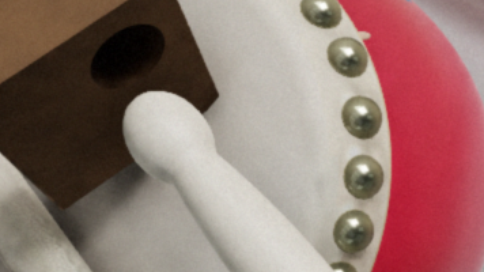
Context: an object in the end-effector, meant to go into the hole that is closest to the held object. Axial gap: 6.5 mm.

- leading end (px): (138, 102)
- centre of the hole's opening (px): (128, 57)
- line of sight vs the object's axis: 57°
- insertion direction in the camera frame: [-0.62, -0.74, 0.24]
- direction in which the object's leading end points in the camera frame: [-0.64, -0.73, 0.24]
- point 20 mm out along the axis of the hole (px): (190, 134)
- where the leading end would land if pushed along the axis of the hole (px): (119, 77)
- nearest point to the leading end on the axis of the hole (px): (148, 81)
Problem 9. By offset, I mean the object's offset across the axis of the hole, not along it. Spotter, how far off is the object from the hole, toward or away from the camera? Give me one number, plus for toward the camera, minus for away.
-3.4 mm
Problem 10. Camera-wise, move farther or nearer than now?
Nearer
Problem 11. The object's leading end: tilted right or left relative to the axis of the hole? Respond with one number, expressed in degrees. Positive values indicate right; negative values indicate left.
-1
